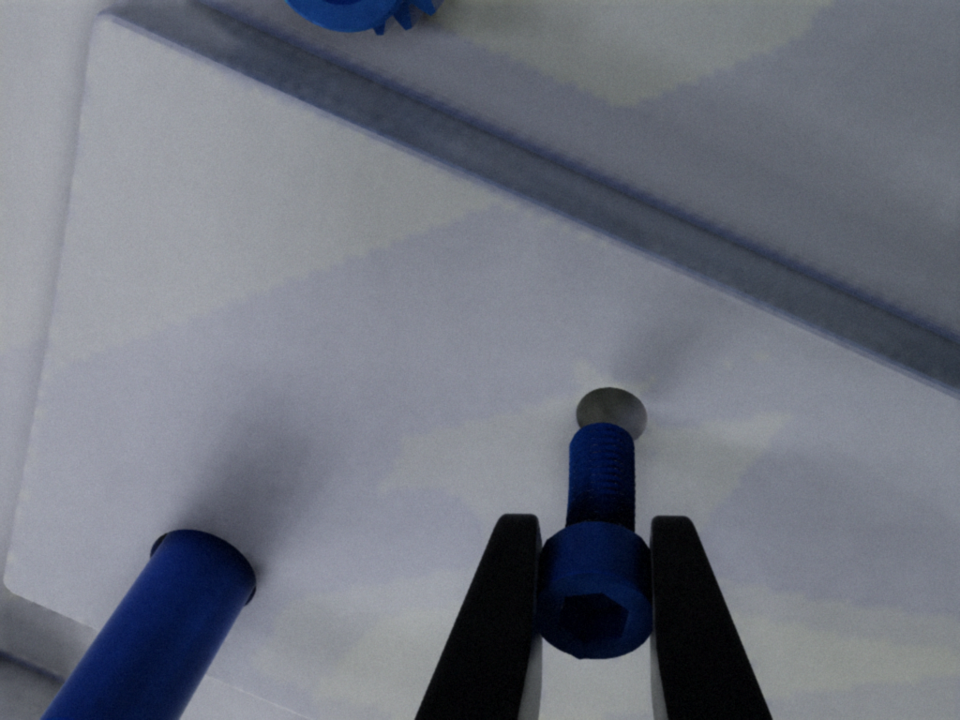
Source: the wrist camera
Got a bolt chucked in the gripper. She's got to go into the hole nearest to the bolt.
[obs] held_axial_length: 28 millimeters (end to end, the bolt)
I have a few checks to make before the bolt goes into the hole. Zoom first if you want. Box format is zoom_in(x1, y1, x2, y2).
zoom_in(450, 250, 830, 630)
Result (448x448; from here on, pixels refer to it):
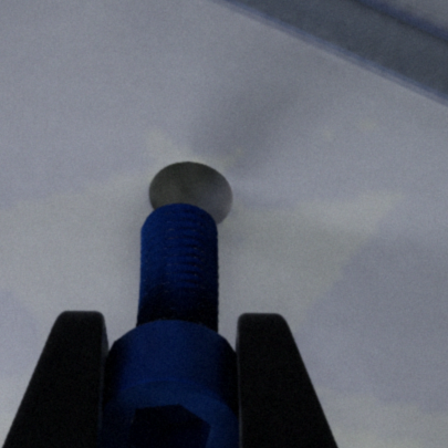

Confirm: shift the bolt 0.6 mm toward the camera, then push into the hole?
Not yet. That move goes the wrong way. Swing the bolt's rear end 6 degrees left, pivoting on its leading end. Move the bolt 0.6 mm away from the camera. Then push it straight in.
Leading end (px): [179, 229]
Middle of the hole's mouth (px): [190, 197]
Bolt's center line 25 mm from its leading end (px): [171, 408]
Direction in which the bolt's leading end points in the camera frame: [0.12, -0.56, 0.82]
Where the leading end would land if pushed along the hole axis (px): [187, 191]
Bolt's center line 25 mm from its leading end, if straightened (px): [144, 401]
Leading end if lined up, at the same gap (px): [183, 235]
